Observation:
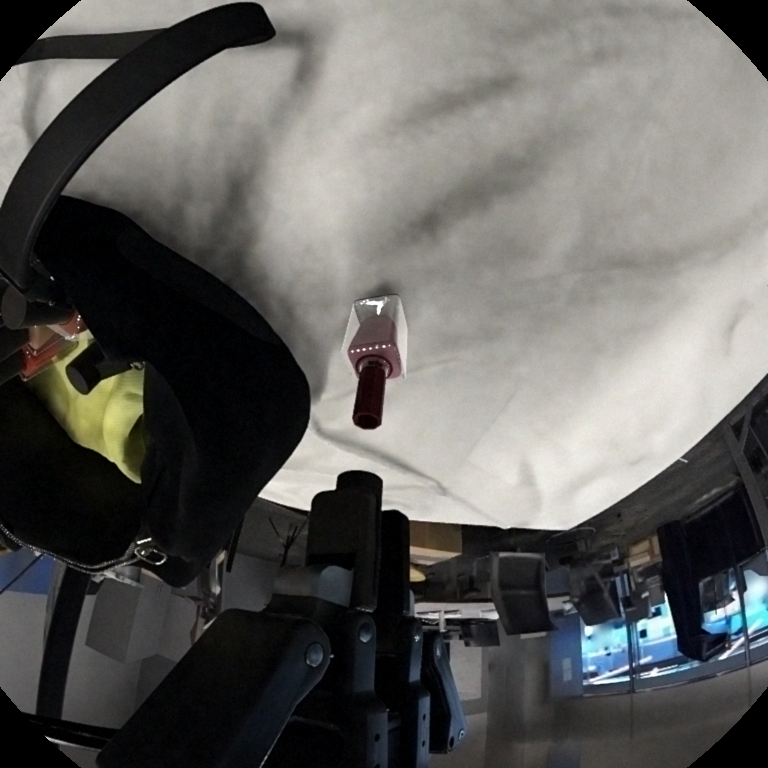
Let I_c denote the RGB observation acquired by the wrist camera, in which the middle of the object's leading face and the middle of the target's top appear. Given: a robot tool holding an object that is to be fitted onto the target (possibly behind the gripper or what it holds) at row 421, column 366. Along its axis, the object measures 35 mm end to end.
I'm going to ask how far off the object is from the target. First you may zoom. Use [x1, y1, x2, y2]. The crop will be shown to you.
[300, 340, 450, 490]
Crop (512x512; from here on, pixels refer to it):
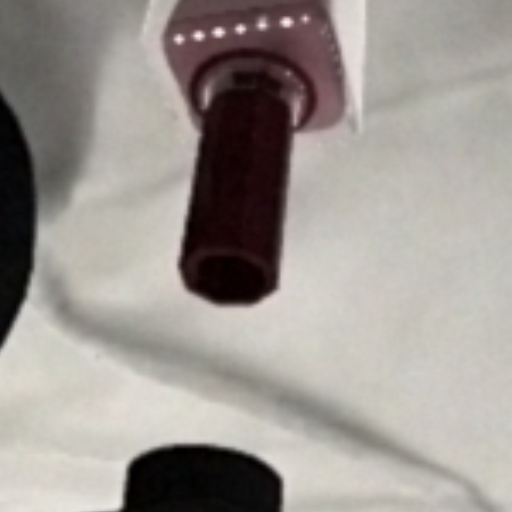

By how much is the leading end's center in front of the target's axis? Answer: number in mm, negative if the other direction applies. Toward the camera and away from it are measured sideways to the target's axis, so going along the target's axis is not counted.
3.0

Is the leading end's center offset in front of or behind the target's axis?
in front
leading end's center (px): (204, 478)
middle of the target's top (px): (228, 277)
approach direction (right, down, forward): [0.07, -0.73, 0.68]
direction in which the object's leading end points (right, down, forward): [0.04, -0.74, 0.67]
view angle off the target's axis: 54°
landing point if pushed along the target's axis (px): (232, 263)
